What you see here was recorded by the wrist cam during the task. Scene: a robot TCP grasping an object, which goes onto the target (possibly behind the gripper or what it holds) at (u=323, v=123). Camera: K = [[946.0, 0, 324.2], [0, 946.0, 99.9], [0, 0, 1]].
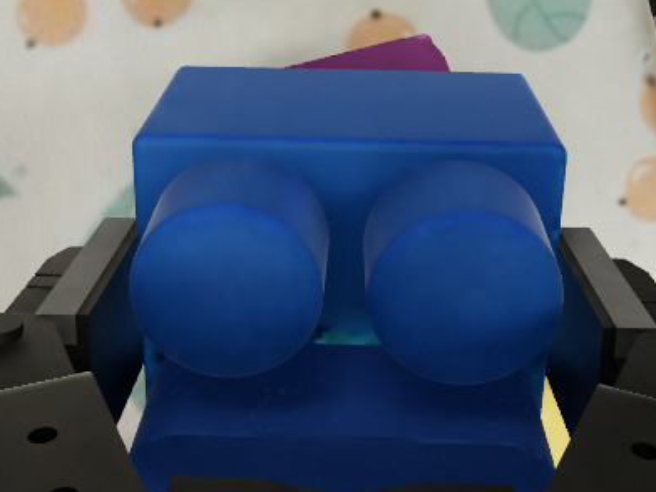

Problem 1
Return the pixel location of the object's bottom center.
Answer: [346, 228]

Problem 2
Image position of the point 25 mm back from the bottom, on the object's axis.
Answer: [345, 296]

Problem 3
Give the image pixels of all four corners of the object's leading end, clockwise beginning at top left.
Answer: [175, 65], [527, 72], [501, 375], [187, 366]

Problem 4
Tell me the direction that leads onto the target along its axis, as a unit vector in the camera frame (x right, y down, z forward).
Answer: [-0.03, 0.06, 1.00]

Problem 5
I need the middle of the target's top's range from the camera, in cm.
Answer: 20.2 cm

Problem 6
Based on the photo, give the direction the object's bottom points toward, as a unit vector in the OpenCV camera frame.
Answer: [0.03, -0.32, 0.95]

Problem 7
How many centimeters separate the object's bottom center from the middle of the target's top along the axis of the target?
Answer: Hard to tell from nearly end-on: probably 1.20 to 3.30 cm. A look from the side would settle it.

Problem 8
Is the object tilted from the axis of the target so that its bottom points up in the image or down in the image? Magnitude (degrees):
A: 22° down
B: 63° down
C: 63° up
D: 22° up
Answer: D

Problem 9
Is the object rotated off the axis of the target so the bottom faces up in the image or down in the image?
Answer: up

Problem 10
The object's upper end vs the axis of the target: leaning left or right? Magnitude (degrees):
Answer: 4° left

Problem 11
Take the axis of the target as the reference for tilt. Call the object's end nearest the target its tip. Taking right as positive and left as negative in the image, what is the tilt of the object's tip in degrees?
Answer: 4°

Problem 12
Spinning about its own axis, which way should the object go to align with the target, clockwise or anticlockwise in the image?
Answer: It should go anticlockwise.

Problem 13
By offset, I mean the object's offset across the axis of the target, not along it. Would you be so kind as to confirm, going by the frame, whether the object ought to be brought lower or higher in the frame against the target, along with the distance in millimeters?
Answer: Higher, 20.7 mm

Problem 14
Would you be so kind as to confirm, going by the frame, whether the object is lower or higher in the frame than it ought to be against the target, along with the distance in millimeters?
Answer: Lower, 20.7 mm

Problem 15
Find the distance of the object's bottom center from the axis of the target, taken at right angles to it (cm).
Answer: 2.10
